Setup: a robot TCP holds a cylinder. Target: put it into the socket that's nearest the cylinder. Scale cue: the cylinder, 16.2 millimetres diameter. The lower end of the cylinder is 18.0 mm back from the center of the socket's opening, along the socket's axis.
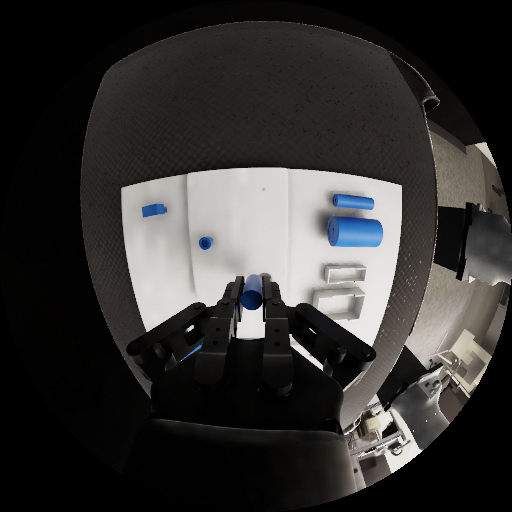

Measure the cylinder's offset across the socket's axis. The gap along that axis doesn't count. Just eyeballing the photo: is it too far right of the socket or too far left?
It's too far left.

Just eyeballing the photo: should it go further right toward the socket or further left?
It should go further right.

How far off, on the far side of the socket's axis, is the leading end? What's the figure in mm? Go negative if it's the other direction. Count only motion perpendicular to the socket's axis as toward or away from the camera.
-4.9

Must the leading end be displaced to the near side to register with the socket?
No

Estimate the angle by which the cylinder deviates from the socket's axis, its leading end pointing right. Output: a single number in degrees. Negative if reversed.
0

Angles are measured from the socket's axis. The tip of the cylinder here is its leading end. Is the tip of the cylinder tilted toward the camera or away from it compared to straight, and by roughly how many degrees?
Away from the camera, 6°

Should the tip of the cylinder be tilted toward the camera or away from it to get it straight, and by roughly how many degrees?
Toward the camera, 6°
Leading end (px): x=253, y=281
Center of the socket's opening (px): x=264, y=279
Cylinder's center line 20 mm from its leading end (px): x=253, y=288
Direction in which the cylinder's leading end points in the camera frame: [0.02, -0.14, 0.99]
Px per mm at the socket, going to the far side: 0.8
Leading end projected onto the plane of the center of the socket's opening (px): x=254, y=275
